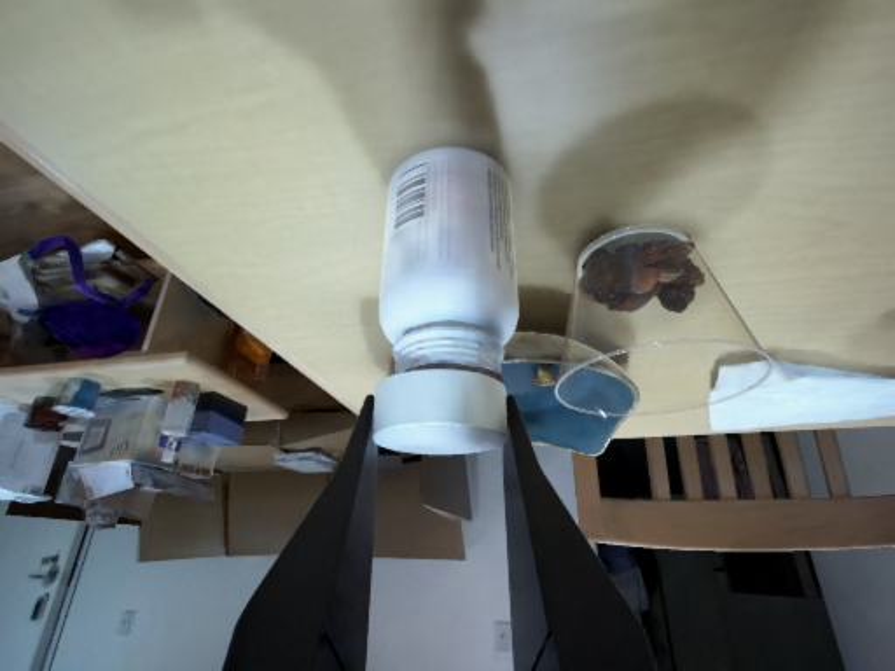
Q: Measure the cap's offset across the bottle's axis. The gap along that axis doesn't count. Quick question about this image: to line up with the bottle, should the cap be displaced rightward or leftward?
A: It should be displaced rightward.
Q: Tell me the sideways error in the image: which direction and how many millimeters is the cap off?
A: Left, 2.9 mm
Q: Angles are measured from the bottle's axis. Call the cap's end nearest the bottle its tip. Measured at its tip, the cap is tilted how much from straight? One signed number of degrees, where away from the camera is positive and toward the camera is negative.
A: -1.8°
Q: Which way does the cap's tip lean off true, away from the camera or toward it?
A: Toward
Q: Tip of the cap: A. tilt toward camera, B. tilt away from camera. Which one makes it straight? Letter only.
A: B
